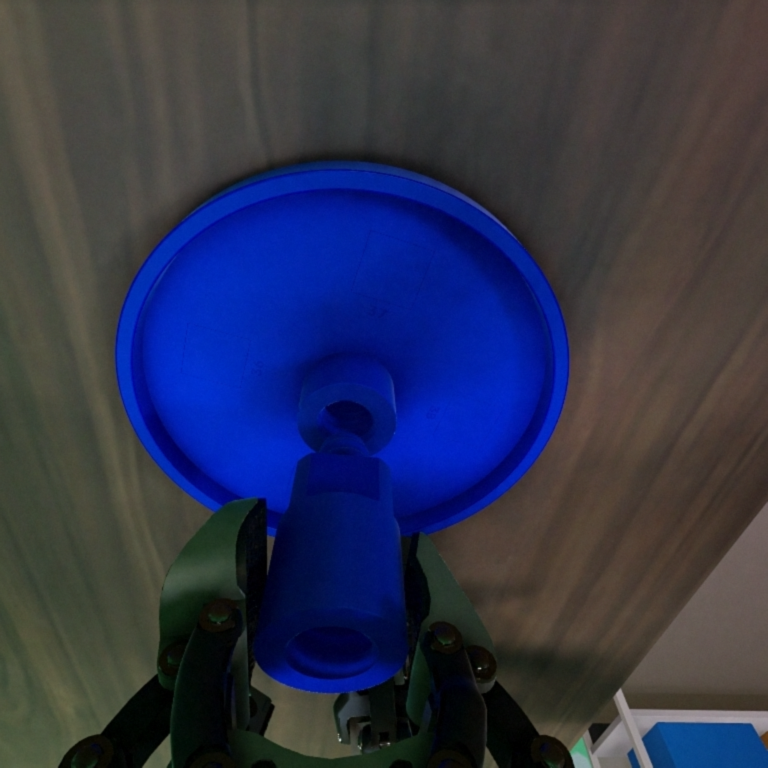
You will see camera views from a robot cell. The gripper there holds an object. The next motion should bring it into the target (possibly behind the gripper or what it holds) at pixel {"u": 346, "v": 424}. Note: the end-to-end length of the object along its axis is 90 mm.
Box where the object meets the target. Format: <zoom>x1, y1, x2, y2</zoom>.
<zoom>210, 310, 530, 630</zoom>
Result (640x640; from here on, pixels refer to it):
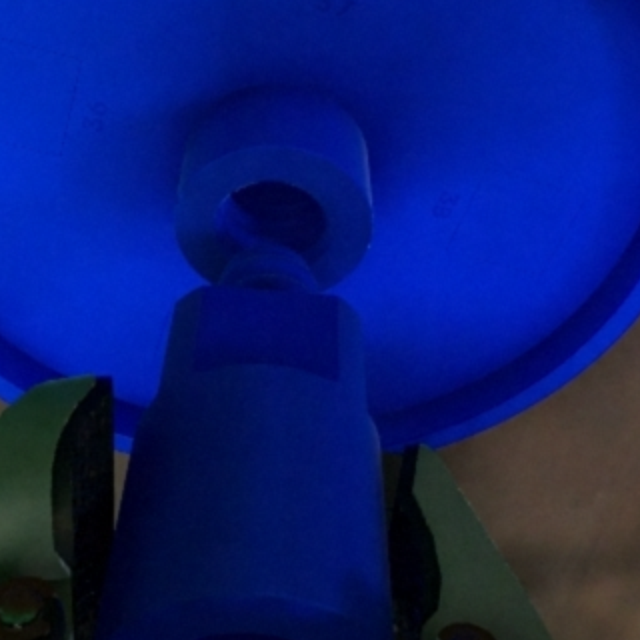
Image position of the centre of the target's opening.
(273, 229)
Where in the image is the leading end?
(269, 272)
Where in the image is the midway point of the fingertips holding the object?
(256, 451)
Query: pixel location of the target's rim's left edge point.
(213, 227)
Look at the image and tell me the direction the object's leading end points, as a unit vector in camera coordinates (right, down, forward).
[-0.03, -0.53, 0.85]
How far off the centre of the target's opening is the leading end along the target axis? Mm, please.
5.2 mm
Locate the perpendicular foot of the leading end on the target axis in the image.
(272, 245)
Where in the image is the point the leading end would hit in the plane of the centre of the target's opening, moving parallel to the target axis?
(269, 256)
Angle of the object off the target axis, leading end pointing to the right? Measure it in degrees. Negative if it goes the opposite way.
0
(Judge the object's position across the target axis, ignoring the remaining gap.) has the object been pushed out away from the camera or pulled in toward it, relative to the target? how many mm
pushed out away from the camera, 7.6 mm
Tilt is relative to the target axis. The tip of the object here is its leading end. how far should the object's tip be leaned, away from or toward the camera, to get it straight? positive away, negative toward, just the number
-2°
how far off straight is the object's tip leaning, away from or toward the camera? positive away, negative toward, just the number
+2°
